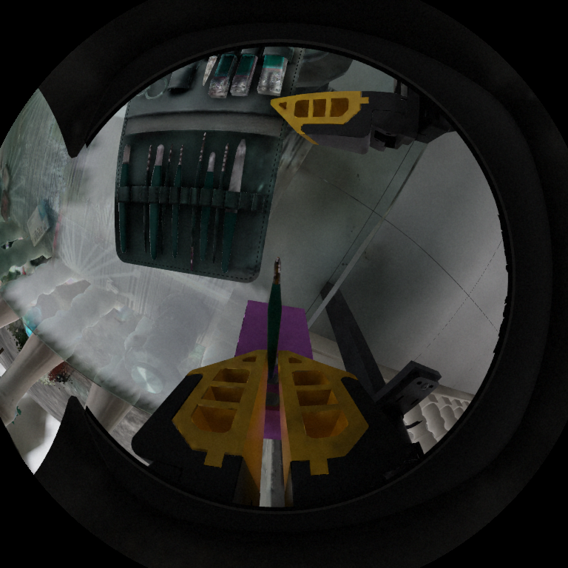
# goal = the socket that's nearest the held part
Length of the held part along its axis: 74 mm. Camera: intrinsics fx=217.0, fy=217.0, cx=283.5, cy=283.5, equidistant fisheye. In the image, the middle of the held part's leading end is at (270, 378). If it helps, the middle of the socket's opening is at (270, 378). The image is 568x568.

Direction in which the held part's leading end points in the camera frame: [-0.08, 0.78, 0.63]
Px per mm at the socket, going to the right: 1.8
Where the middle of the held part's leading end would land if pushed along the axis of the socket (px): (270, 380)
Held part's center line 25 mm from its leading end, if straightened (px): (278, 344)
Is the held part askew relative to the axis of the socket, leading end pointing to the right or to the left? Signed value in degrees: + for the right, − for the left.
+4
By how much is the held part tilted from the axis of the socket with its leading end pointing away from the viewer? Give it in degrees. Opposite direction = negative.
+14
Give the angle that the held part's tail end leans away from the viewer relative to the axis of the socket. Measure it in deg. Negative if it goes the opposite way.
-14
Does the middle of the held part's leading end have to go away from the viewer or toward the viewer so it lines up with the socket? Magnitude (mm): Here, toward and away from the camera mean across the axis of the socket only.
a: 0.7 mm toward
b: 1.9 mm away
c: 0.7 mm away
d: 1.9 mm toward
b
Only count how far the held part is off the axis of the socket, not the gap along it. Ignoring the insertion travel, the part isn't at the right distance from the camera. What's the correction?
Move it farther from the camera.
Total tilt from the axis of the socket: 15°
